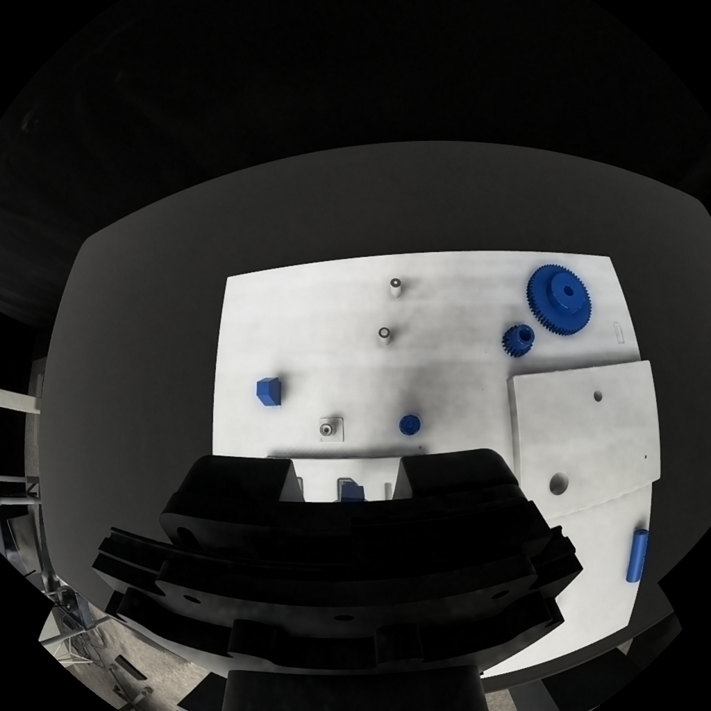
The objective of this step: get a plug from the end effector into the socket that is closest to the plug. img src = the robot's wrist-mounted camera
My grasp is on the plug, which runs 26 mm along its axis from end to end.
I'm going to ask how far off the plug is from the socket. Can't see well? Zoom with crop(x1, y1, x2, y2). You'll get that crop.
crop(300, 440, 400, 540)
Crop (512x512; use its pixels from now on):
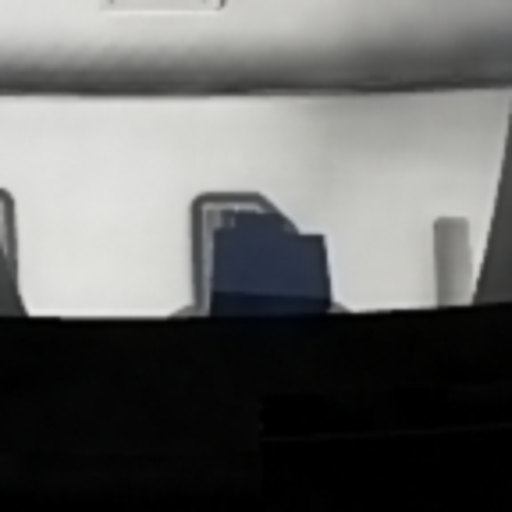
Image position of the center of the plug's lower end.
(261, 275)
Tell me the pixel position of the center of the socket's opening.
(242, 276)
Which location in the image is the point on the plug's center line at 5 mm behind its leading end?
(261, 293)
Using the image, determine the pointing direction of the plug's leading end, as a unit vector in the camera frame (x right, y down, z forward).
[-0.03, 0.01, 1.00]
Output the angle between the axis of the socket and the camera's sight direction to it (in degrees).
14.8
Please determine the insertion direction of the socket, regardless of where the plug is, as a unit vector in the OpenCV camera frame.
[0.13, 0.26, 0.96]
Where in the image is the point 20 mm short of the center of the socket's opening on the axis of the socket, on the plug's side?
(215, 308)
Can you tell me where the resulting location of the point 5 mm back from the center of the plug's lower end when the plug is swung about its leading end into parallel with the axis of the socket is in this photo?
(254, 283)
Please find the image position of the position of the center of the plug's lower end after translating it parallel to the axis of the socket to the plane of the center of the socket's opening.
(287, 242)
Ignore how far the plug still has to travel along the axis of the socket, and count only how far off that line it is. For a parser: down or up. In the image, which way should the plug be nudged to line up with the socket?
down
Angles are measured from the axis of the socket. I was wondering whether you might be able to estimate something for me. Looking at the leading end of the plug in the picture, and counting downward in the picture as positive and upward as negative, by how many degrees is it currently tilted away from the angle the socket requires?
-14.7°
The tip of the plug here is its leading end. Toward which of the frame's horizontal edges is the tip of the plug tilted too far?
Toward the top edge
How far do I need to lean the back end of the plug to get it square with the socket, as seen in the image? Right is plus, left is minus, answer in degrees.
-9.0°
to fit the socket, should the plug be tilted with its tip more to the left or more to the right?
right
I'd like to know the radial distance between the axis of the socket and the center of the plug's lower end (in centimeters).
0.77
